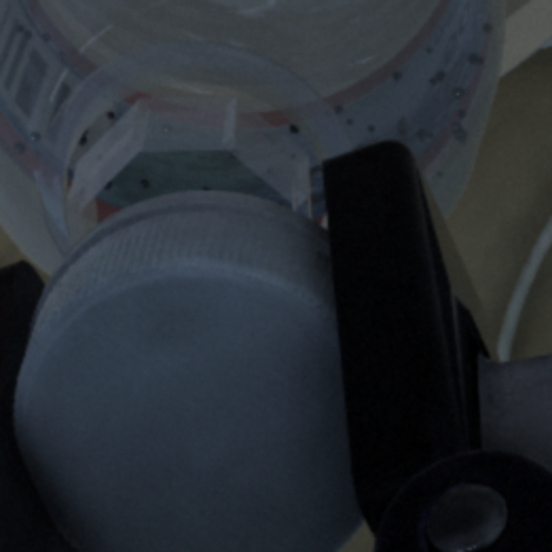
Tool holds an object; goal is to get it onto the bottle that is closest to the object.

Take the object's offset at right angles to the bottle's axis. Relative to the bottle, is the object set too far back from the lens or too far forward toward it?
Too far forward toward the lens, 4 mm.
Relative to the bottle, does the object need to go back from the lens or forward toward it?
Back from the lens, 4 mm.
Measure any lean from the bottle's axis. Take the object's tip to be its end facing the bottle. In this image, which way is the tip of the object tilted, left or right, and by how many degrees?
Right, 3 degrees
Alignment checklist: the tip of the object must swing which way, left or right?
left
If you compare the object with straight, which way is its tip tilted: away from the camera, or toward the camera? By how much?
Away from the camera, 6 degrees
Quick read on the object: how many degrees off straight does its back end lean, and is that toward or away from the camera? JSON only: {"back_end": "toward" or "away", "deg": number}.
{"back_end": "toward", "deg": 6}
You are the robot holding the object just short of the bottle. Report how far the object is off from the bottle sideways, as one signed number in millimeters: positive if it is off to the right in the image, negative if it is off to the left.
+3 mm
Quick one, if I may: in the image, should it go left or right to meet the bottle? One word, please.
left
